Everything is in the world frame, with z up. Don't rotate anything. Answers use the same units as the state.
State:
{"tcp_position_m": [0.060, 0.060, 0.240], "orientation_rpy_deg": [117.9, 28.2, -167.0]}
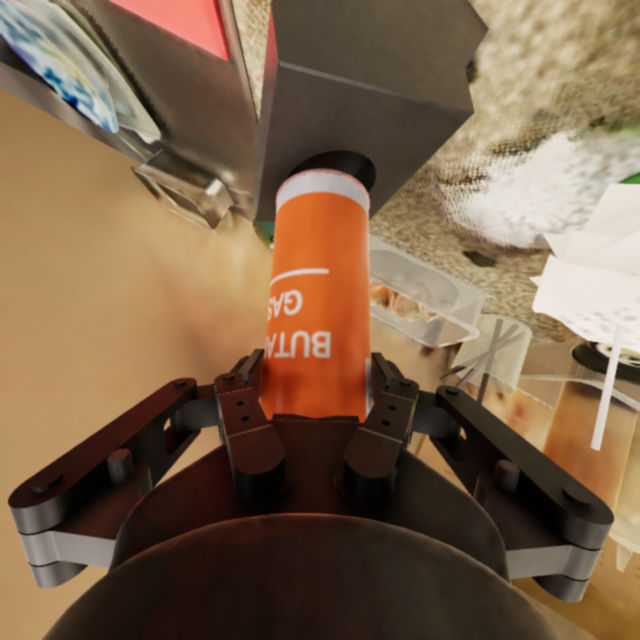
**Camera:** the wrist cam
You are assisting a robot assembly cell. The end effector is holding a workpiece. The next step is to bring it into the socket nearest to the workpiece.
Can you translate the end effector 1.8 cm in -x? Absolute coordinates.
[0.042, 0.060, 0.240]
